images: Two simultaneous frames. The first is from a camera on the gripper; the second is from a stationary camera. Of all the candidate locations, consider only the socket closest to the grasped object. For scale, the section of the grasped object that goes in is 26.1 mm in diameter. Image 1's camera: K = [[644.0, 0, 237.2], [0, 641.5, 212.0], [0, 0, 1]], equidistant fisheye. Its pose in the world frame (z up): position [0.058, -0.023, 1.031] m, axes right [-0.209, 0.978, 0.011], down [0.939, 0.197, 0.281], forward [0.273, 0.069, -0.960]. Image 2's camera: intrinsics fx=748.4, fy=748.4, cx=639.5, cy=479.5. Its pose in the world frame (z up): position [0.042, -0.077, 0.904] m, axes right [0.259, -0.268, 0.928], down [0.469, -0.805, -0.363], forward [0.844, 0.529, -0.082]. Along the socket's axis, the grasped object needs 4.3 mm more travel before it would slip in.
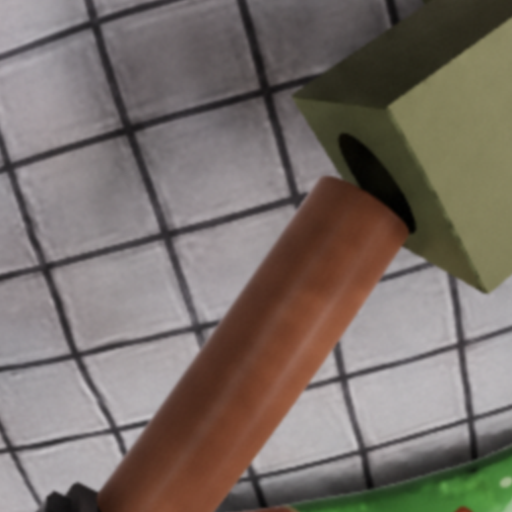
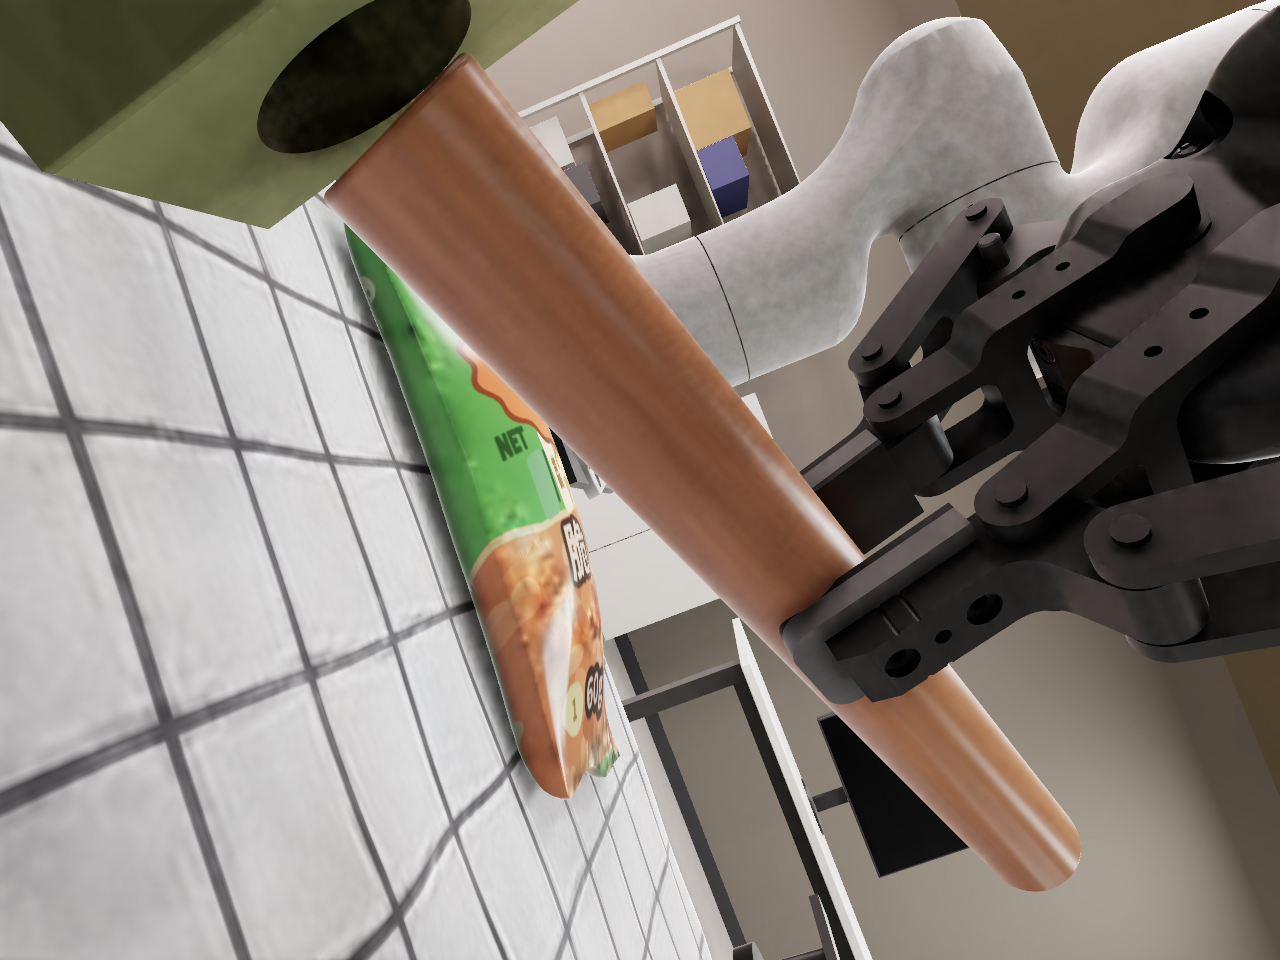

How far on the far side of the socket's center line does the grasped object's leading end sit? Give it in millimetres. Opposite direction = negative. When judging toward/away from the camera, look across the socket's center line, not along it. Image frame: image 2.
3.1

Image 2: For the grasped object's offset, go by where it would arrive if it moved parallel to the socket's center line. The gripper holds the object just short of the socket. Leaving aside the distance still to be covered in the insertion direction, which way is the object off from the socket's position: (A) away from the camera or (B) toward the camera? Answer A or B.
A

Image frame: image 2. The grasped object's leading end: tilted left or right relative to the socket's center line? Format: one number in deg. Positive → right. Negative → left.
-7.6

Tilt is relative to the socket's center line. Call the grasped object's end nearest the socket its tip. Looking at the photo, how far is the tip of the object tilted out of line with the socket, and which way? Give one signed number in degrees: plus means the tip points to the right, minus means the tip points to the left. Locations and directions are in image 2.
-7.6°

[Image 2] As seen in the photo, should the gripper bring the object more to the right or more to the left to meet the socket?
It should bring it more to the right.

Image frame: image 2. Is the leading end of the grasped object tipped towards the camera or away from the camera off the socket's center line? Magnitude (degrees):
Towards, 18.0 deg

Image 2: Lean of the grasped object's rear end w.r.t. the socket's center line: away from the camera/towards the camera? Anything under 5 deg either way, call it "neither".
Away
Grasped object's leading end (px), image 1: (366, 203)
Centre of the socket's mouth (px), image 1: (376, 184)
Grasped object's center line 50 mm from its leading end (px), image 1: (248, 374)
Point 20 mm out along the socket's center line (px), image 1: (309, 232)
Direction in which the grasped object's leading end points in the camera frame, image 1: [0.57, -0.82, 0.07]
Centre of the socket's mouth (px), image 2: (369, 76)
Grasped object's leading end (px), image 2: (390, 120)
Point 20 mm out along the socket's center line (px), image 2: (470, 222)
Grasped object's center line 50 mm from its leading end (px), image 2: (632, 393)
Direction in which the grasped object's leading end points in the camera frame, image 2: [-0.60, -0.63, -0.50]
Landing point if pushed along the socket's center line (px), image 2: (368, 89)
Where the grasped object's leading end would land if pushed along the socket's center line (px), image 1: (379, 193)

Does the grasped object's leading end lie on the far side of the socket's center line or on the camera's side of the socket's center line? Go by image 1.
Far side

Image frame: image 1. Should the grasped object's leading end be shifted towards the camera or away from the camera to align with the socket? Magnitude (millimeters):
Towards, 2.3 mm
